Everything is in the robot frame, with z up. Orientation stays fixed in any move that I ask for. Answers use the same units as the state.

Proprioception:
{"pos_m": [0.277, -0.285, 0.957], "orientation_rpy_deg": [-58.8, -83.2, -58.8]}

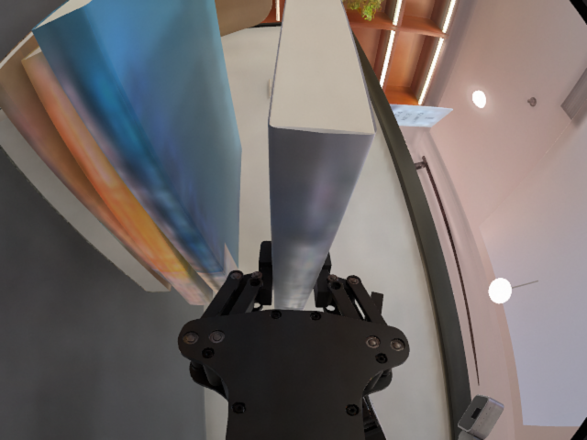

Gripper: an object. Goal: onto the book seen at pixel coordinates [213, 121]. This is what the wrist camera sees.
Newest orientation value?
[-58.8, -83.2, -58.8]
